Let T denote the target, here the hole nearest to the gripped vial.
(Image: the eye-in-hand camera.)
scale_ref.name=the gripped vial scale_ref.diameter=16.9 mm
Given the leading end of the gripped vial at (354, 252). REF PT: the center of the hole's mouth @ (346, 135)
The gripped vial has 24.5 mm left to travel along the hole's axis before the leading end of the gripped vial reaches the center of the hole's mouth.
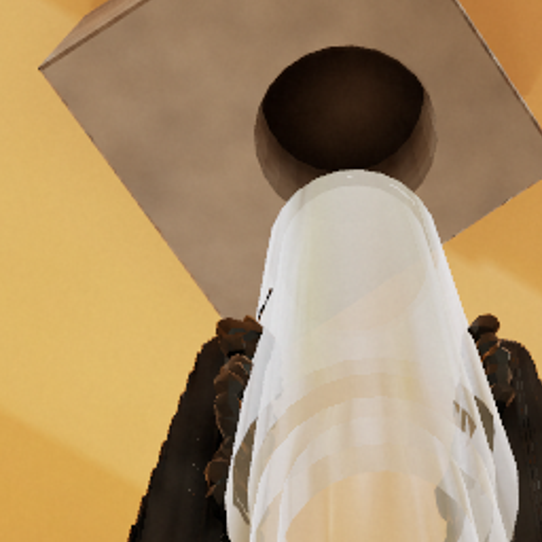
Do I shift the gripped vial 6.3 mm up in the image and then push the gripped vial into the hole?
Not yet. Swing the gripped vial's rear end 5 deg down in the image, pivoting on its leading end. Then make that move, and slide it straight in.
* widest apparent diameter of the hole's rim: 184 px
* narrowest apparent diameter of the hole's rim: 177 px
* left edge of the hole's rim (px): (253, 138)
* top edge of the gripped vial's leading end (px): (352, 167)
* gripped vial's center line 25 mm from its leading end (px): (359, 314)
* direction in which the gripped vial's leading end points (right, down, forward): [-0.13, -0.07, 0.99]
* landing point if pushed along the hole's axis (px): (348, 188)
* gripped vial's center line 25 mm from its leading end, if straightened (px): (361, 340)
